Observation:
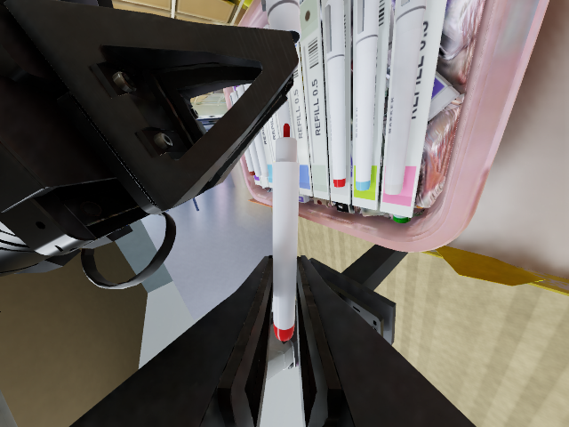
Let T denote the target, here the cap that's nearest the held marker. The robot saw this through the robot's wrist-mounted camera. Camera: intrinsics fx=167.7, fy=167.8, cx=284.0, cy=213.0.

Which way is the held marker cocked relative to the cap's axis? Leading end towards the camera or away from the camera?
away

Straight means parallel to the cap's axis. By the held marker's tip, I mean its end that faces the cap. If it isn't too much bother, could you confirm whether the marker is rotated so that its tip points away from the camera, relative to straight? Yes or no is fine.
Yes

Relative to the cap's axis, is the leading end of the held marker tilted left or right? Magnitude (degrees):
10° right

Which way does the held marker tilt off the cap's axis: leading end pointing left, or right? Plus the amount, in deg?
10° right

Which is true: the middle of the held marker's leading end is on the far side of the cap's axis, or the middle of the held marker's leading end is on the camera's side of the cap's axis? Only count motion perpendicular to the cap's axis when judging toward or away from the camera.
camera's side

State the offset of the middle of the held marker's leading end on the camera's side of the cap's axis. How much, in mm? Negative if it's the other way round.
8.7
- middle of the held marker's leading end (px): (286, 123)
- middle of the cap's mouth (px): (286, 40)
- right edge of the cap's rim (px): (299, 36)
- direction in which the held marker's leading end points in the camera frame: [0.01, -0.98, -0.19]
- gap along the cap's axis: 33.7 mm
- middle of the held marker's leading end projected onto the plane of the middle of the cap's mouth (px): (272, 30)
